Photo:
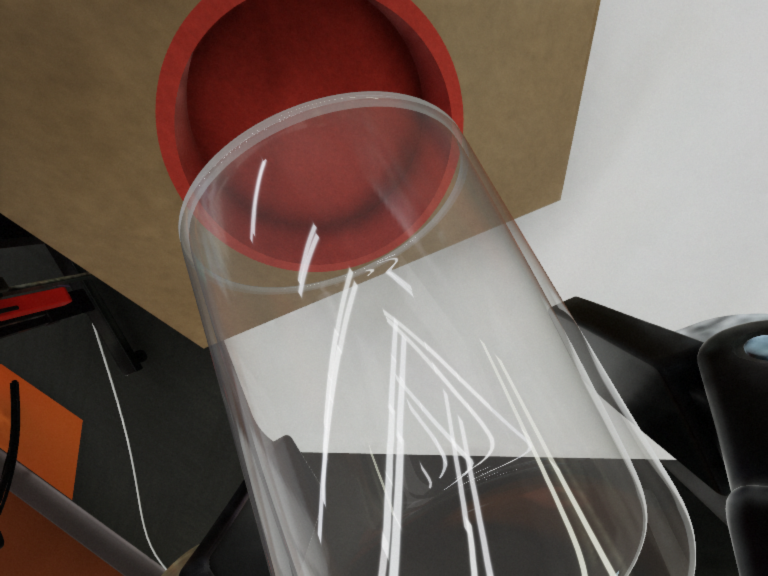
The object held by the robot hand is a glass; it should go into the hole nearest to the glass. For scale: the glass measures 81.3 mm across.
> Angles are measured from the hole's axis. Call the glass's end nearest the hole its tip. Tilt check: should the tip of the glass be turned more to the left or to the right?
right

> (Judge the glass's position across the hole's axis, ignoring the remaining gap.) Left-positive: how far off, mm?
3.4 mm

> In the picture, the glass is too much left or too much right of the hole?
Too much left

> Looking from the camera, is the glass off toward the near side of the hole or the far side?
Far side

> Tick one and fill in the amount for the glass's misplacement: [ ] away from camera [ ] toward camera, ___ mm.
Away from camera, 8.0 mm

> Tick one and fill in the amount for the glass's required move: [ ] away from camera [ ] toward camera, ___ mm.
Toward camera, 8.0 mm

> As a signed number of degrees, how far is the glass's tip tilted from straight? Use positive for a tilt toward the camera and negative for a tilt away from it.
+23°

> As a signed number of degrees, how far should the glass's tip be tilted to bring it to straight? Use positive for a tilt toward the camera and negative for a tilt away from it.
-23°

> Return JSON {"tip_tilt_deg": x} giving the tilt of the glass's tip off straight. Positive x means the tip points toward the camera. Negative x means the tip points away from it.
{"tip_tilt_deg": 23}
